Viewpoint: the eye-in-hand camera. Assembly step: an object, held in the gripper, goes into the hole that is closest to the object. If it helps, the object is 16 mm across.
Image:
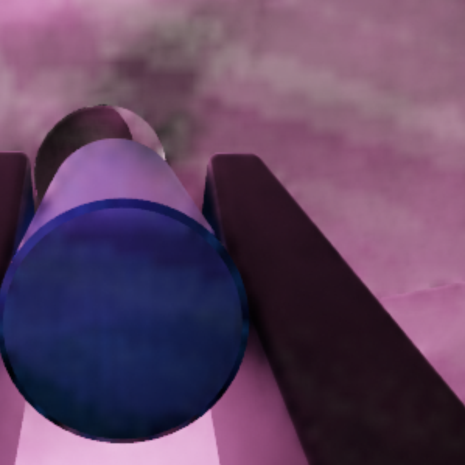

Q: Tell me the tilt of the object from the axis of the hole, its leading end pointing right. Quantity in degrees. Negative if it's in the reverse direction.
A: 15
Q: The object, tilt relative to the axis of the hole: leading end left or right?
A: right
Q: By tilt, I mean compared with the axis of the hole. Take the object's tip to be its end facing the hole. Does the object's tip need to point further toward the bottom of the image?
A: No
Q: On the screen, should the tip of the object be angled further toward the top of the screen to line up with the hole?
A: Yes
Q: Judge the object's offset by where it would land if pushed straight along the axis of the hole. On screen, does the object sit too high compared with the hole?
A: No
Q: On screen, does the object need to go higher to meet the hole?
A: Yes
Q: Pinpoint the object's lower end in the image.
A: [114, 204]
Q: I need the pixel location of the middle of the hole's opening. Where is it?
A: [101, 173]
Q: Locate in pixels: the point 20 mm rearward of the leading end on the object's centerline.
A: [117, 236]
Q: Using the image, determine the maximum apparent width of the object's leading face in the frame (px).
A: 133
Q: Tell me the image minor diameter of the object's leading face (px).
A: 130
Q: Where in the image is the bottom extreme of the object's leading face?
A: [114, 269]
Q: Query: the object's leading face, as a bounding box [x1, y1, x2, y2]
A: [48, 138, 180, 269]
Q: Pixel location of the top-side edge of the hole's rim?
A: [101, 105]
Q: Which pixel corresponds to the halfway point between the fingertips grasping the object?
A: [107, 194]
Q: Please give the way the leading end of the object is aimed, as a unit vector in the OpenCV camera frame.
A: [0.00, -0.14, 0.99]
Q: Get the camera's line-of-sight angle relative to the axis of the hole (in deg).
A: 18
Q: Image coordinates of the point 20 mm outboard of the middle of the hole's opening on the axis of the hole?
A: [151, 207]
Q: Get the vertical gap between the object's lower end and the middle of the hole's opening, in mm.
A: 7
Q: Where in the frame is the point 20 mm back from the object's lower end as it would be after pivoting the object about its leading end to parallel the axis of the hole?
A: [171, 248]
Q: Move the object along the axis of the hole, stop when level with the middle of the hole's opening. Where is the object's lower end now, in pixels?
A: [100, 193]
